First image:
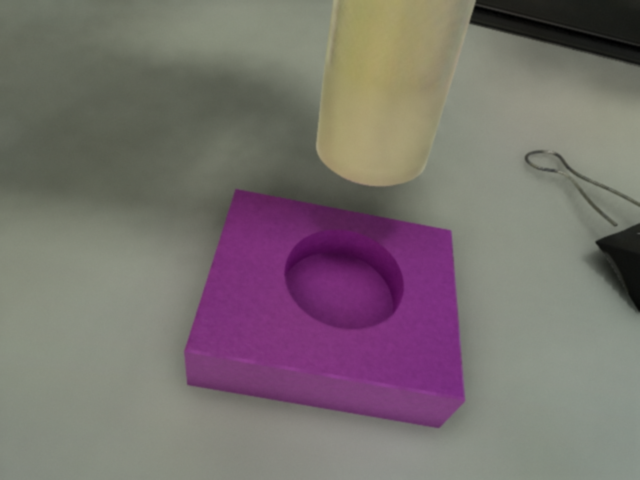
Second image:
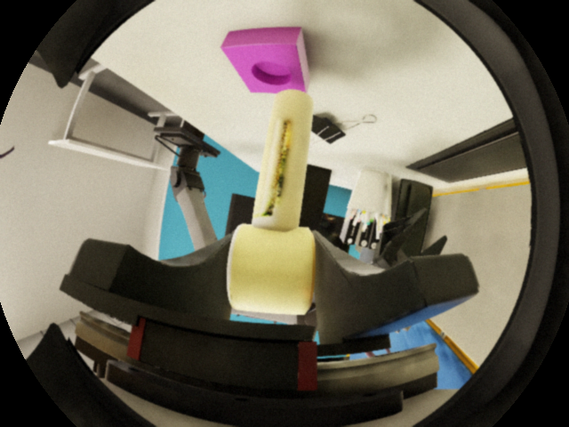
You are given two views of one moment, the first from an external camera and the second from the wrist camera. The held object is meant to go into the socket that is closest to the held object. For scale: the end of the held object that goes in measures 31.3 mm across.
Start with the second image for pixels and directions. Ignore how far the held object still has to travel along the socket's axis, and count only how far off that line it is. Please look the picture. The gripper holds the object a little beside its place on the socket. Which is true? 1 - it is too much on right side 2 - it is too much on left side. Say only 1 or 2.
1

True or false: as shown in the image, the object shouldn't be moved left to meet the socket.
False

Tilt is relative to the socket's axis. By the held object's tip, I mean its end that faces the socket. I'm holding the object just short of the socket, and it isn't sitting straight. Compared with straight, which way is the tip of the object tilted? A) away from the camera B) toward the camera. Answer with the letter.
A

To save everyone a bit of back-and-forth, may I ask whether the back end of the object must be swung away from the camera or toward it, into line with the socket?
Away

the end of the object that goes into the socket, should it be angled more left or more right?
right

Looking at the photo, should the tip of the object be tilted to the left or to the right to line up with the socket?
To the right.

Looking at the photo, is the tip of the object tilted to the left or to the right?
To the left.

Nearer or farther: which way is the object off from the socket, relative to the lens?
Nearer
